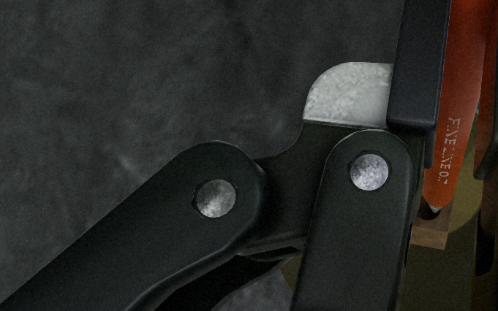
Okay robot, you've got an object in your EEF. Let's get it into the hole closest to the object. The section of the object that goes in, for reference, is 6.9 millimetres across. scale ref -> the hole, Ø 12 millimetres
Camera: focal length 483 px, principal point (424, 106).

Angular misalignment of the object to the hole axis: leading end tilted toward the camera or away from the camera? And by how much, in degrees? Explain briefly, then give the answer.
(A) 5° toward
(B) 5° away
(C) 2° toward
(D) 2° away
Leading end at (434, 211)
50 mm back along its center line: (443, 162)
If it were straight, that would be at (444, 150)
The difference has a component of 11.2 px toward the camera
At about 2.6 px/mm, that's 11.2 / 2.6 = 4.3 mm
Its rear end leans asin(4.3 / 50) = 5° that way, so its leading end points away from the camera
Final answer: B
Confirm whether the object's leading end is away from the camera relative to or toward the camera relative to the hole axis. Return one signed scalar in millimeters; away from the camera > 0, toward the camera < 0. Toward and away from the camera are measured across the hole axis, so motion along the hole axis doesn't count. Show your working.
Leading end at (434, 211), hole at (427, 206)
Gap along the axis ≈ 1.1 mm
Pushed straight in, it lands at (434, 212)
Its miss has a component of 4.7 px toward the camera
Scale that way ≈ 2.21 px/mm
Offset = 4.7 / 2.21 = 2.1 mm
Final answer: -2.1
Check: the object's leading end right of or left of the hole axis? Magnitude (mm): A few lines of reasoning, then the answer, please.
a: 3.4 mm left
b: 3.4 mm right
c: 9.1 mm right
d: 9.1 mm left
Leading end at (434, 211), hole at (427, 206)
Gap along the axis ≈ 1.1 mm
Pushed straight in, it lands at (434, 212)
Its miss has a component of 8.0 px right
Scale that way ≈ 2.37 px/mm
Offset = 8.0 / 2.37 = 3.4 mm
Final answer: b
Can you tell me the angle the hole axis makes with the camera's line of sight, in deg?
24
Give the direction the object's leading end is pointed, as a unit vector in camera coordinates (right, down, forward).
[-0.04, 0.51, 0.86]
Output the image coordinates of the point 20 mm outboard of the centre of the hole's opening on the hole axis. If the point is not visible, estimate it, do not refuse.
(429, 185)
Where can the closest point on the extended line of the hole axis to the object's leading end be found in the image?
(427, 205)
